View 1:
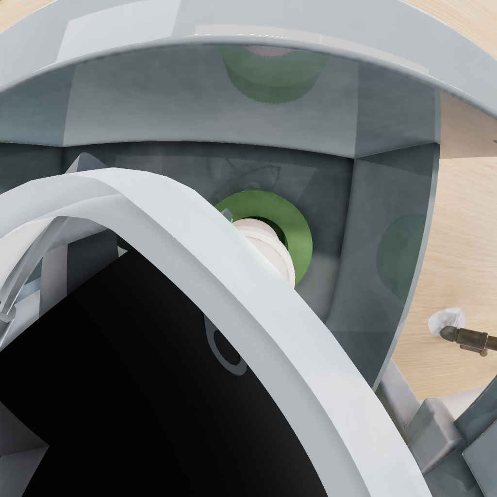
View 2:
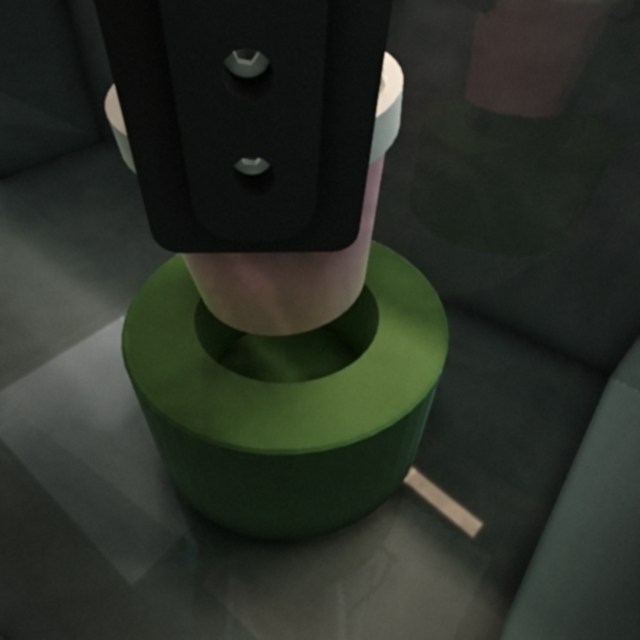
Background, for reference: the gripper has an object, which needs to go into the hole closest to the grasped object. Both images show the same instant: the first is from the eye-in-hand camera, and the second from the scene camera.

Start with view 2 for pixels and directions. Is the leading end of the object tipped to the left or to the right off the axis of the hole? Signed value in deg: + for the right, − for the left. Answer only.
4
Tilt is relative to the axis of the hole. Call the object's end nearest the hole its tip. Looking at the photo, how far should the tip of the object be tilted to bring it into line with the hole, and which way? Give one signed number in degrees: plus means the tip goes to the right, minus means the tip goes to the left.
-4°
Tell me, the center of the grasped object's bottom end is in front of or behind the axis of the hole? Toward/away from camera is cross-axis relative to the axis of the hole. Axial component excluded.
behind
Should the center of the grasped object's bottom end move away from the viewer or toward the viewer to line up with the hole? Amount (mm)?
toward, 4.7 mm
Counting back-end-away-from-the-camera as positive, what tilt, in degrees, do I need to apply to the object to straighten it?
4 degrees
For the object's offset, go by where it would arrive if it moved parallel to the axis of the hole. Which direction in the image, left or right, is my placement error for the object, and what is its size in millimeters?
Left, 1.0 mm
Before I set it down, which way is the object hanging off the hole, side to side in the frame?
Left
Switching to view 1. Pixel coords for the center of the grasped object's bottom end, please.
[249, 248]
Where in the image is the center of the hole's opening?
[254, 249]
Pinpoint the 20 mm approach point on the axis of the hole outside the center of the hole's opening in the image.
[253, 257]
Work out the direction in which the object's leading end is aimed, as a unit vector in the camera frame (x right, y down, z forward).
[0.08, -0.34, 0.94]
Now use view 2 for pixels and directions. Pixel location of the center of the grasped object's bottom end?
[282, 272]
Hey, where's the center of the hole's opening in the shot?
[287, 310]
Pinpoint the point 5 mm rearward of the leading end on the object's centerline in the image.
[280, 258]
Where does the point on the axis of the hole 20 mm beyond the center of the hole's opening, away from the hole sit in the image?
[285, 251]
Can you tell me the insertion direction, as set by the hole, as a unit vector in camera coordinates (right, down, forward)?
[-0.02, 0.72, 0.70]
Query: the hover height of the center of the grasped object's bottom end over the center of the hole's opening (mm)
9.5 mm
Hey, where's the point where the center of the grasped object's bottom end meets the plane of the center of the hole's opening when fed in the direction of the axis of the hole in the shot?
[283, 299]
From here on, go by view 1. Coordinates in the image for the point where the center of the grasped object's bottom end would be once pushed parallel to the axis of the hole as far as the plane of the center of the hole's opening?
[249, 245]
